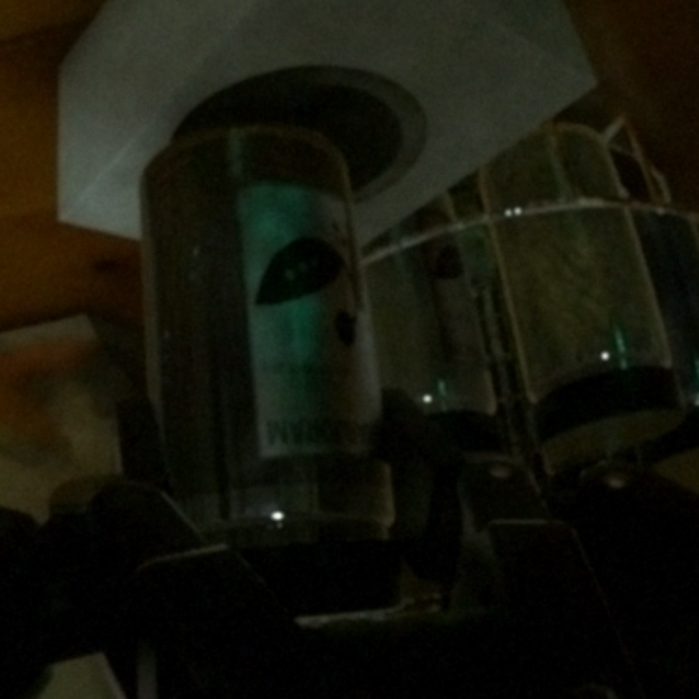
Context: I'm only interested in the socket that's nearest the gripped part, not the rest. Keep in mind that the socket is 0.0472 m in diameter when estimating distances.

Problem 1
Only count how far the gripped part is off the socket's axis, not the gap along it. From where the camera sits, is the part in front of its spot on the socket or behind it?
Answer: in front
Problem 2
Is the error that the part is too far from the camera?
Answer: No
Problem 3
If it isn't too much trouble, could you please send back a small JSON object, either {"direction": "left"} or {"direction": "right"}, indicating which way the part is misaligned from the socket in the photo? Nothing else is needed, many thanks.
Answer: {"direction": "left"}
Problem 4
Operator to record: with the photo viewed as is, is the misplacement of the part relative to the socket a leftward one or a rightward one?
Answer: Leftward
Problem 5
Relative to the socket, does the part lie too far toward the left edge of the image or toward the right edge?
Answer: It lies too far toward the left edge.
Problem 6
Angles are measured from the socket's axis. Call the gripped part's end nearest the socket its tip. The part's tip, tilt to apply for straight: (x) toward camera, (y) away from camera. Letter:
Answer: y
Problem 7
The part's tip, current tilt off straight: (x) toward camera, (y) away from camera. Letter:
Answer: x
